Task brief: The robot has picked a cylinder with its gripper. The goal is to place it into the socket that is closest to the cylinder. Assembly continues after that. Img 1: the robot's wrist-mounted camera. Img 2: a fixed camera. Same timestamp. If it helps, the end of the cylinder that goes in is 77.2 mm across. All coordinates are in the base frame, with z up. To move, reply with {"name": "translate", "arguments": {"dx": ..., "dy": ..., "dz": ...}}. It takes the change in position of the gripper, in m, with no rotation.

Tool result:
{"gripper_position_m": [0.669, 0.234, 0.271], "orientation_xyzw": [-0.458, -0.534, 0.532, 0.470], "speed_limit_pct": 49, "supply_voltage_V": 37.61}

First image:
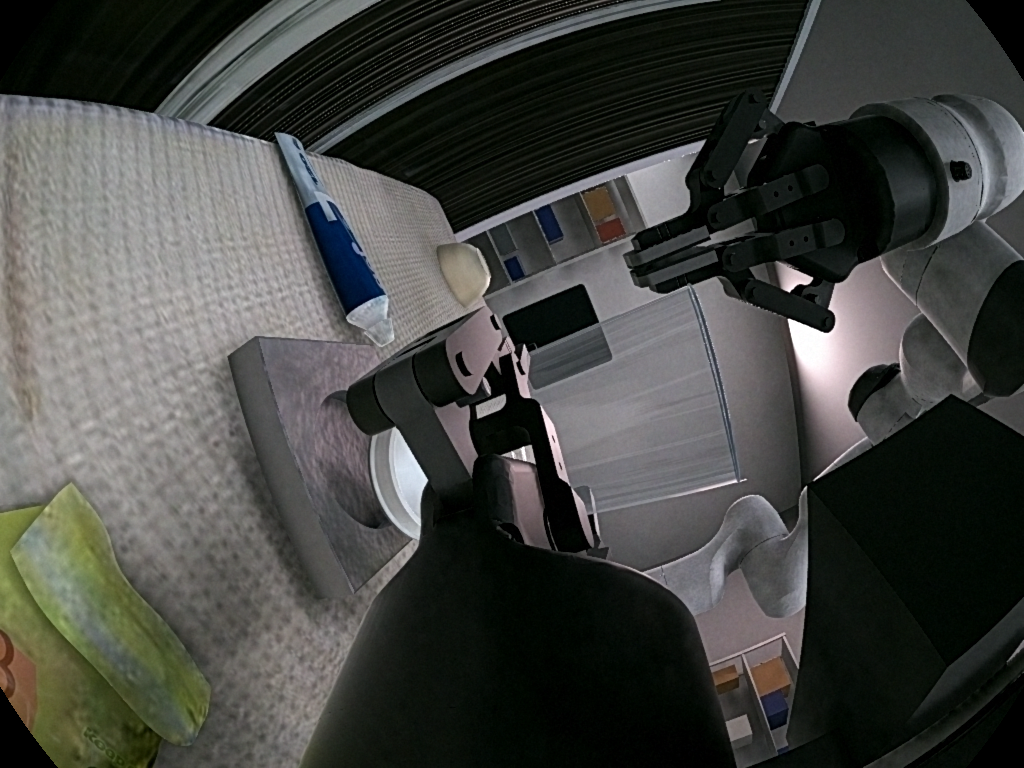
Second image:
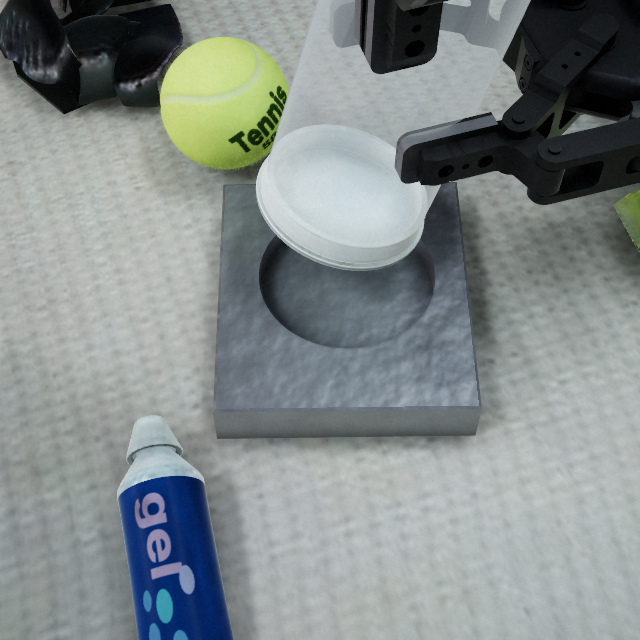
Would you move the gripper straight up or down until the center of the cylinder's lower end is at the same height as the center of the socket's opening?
{"name": "translate", "arguments": {"dx": 0.000, "dy": 0.000, "dz": -0.030}}
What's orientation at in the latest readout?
[-0.458, -0.534, 0.532, 0.470]
